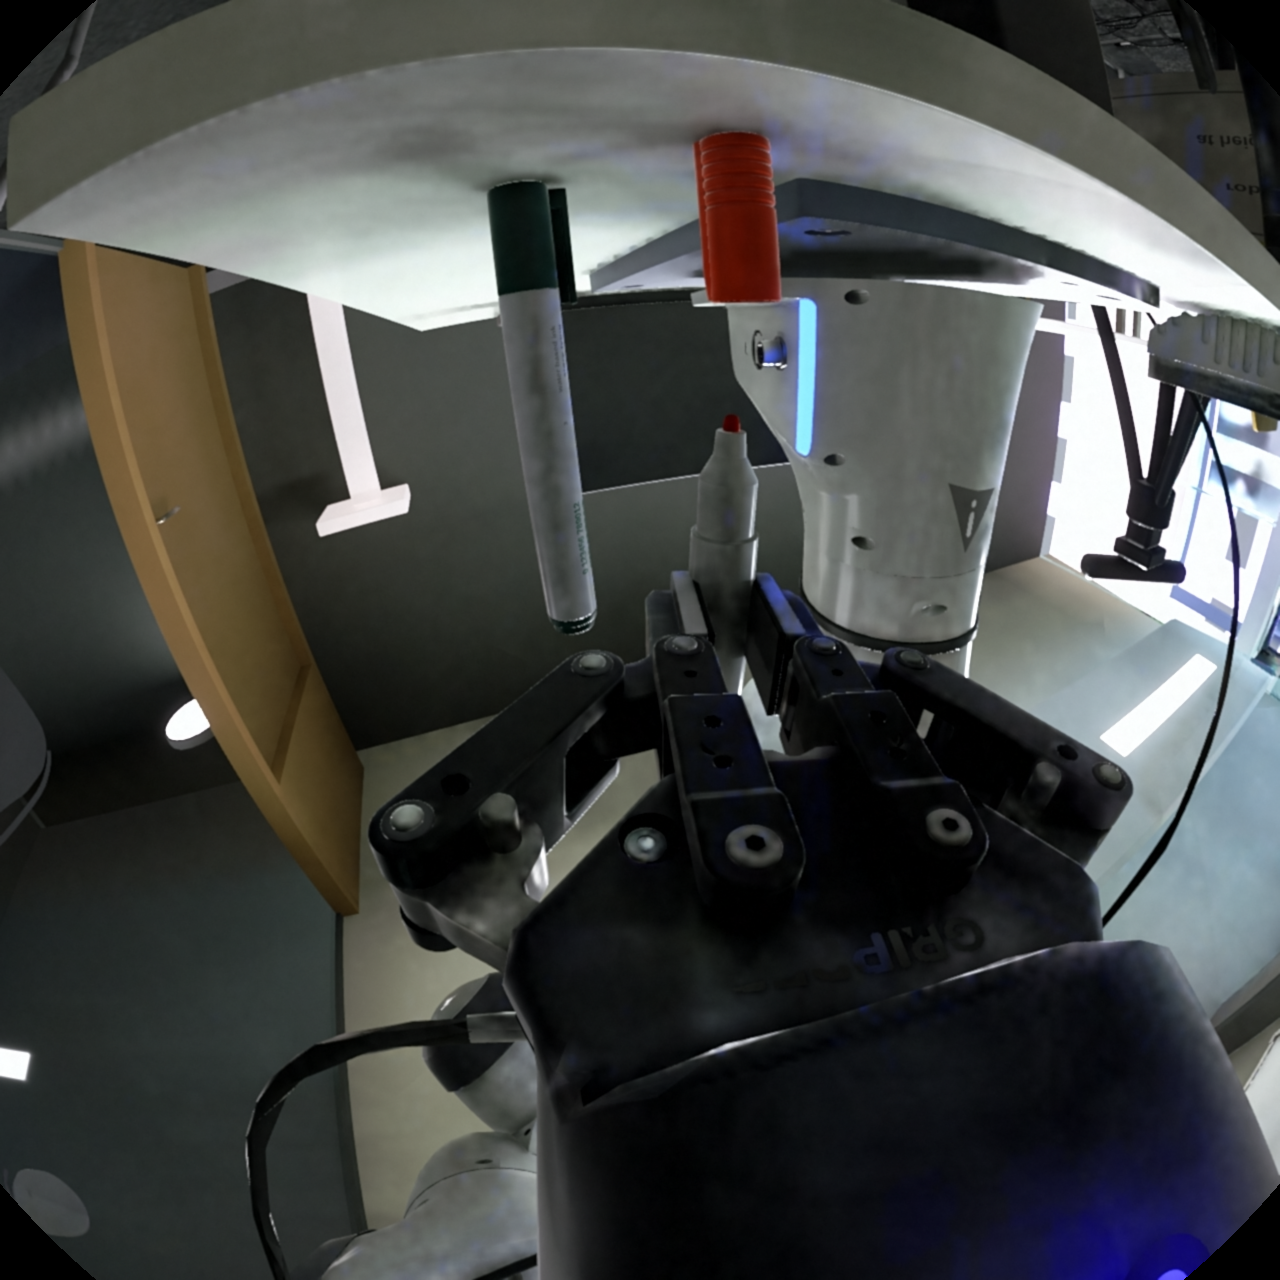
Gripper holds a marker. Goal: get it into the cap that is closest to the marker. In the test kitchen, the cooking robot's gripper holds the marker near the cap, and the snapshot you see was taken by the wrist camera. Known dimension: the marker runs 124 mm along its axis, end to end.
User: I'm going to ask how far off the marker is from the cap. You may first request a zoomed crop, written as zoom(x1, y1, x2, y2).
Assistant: zoom(590, 220, 940, 570)
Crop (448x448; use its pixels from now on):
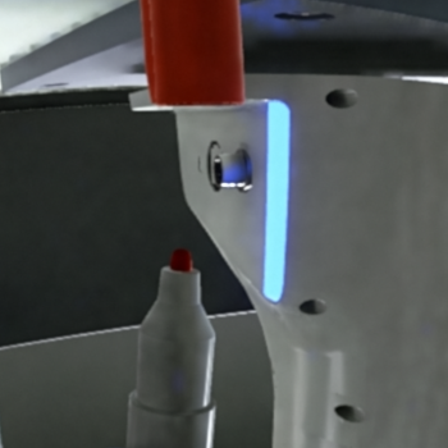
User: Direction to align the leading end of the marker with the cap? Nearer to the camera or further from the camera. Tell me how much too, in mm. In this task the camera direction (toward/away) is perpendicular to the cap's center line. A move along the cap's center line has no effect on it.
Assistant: Can't tell exactly from this view: somewhere between 15.0 mm nearer and 16.0 mm further. A closer look or another angle would help.
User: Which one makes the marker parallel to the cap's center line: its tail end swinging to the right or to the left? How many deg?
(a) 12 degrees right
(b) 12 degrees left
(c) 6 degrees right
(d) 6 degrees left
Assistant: c
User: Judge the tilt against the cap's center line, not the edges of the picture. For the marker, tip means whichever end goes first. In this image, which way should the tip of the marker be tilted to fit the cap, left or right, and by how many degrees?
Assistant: Left, 6 degrees
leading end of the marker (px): (181, 249)
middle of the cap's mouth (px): (199, 103)
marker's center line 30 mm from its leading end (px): (172, 398)
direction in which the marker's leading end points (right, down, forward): [0.00, -0.84, -0.54]
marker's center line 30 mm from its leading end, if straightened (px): (188, 399)
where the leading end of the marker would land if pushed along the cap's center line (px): (172, 103)
